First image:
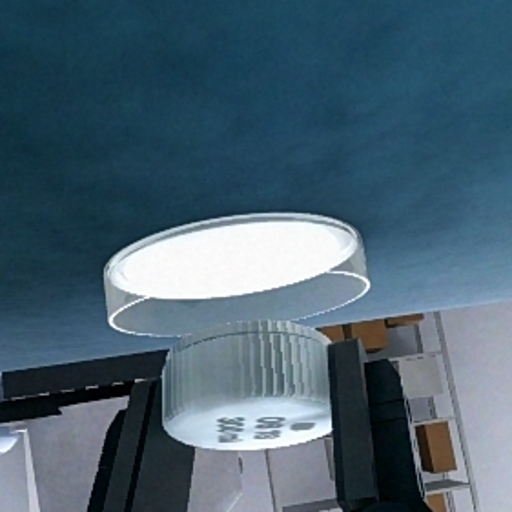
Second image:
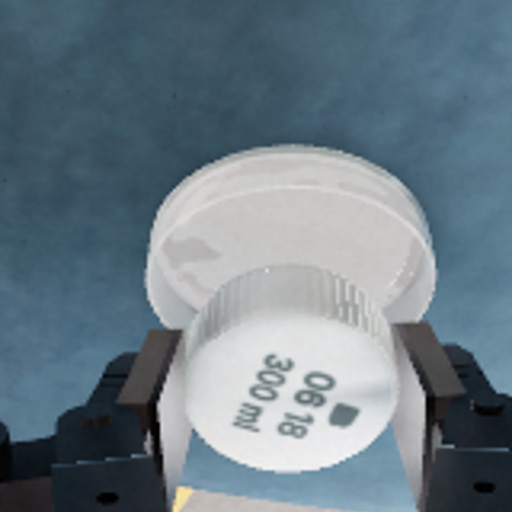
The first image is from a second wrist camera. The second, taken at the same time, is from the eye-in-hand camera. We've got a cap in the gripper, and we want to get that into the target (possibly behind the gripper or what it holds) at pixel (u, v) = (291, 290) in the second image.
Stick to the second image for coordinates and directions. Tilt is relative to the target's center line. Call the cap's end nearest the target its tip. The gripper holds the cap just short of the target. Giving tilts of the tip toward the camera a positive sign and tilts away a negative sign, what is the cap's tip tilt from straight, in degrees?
-17°
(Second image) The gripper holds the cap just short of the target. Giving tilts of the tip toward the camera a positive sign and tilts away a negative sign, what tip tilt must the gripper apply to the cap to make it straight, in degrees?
+17°
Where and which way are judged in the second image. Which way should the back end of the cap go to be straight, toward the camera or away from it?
Away from the camera, by 17°.
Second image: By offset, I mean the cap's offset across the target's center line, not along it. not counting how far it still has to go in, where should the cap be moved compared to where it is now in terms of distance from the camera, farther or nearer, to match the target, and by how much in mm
nearer, 3.4 mm
